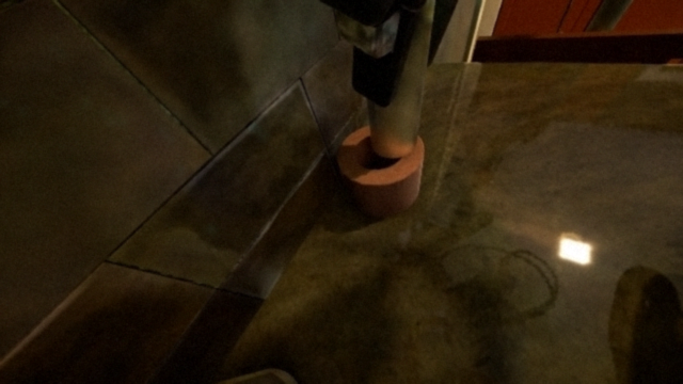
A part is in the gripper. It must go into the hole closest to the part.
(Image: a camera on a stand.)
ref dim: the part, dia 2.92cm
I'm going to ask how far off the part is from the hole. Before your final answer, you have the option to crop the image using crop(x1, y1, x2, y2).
crop(330, 80, 470, 220)
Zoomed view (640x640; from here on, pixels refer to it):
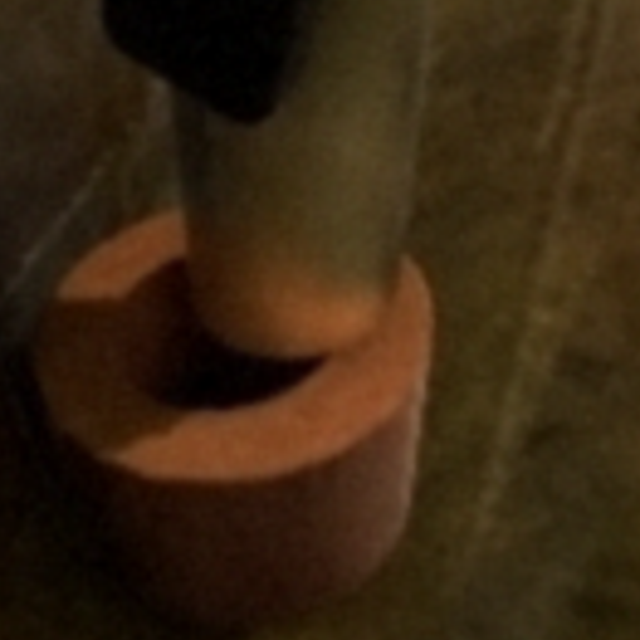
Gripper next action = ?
Move the part 11 mm left and 4 mm to the near side. Then push it straight in.
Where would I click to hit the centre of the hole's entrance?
[221, 322]
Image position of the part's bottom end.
[292, 287]
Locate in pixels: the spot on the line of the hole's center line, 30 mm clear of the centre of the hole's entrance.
[200, 145]
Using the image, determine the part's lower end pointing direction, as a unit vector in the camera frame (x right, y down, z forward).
[0.21, 0.55, 0.81]
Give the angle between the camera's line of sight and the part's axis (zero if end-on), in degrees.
46°
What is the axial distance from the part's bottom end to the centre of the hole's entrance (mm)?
1 mm
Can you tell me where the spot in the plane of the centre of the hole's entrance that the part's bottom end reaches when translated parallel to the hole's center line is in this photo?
[293, 294]
